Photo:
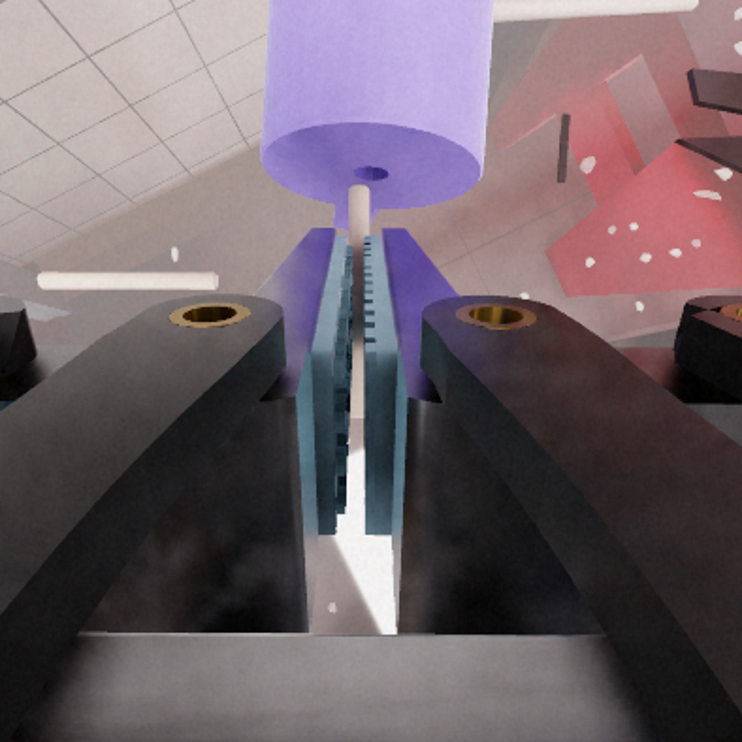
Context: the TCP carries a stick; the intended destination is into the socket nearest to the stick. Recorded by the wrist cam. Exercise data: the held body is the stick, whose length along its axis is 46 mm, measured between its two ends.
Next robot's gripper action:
Tilt the stick's rear end 3° to the left, pivoting on its leading end. Shift the stick 2 mm to the right and 3 mm toward the viewer. Then slide it straight in.
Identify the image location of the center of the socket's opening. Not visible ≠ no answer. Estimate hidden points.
(371, 173)
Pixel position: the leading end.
(359, 187)
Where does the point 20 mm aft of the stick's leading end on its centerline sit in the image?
(358, 287)
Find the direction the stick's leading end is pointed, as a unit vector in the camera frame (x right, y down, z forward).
[0.00, -1.00, 0.01]
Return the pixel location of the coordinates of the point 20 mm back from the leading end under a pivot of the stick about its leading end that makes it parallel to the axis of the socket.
(353, 287)
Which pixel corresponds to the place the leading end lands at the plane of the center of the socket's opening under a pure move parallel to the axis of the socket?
(359, 179)
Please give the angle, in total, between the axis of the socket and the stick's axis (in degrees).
4°
